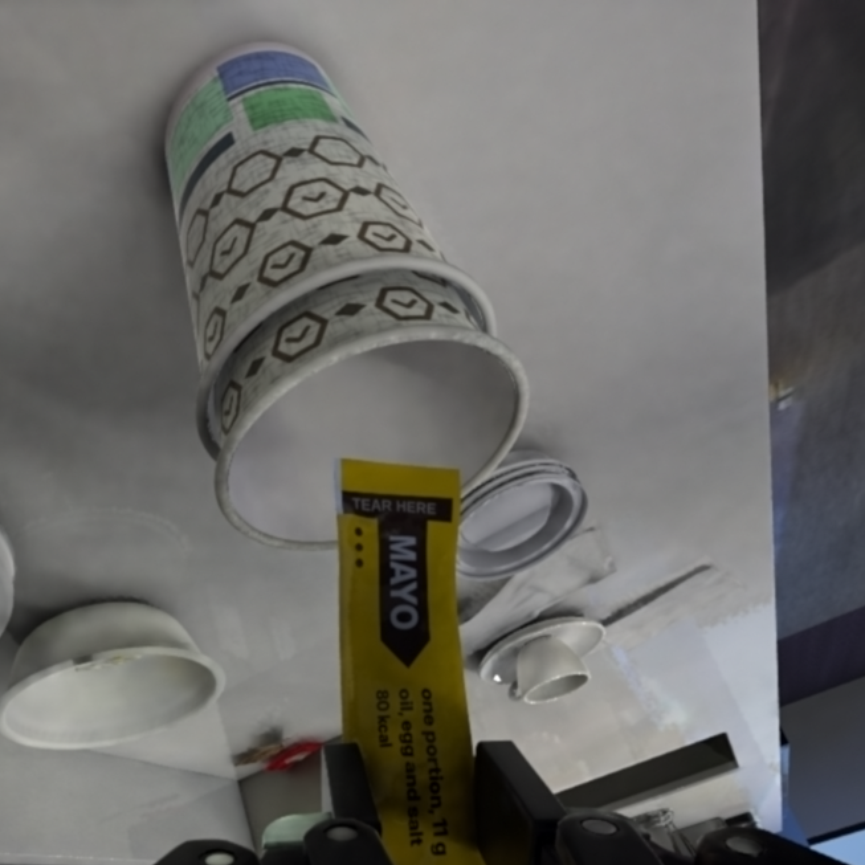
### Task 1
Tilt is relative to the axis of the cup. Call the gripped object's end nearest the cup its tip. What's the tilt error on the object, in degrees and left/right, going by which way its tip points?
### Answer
15° right
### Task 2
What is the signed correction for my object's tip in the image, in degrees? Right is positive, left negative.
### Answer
-15°
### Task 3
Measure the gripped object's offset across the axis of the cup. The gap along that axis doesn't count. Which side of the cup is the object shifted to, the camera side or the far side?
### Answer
The camera side, 32.7 mm.
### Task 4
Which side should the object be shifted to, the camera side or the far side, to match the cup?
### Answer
The far side, 32.7 mm.
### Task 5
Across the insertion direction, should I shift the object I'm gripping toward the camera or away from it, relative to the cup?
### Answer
I should shift it away from the camera.
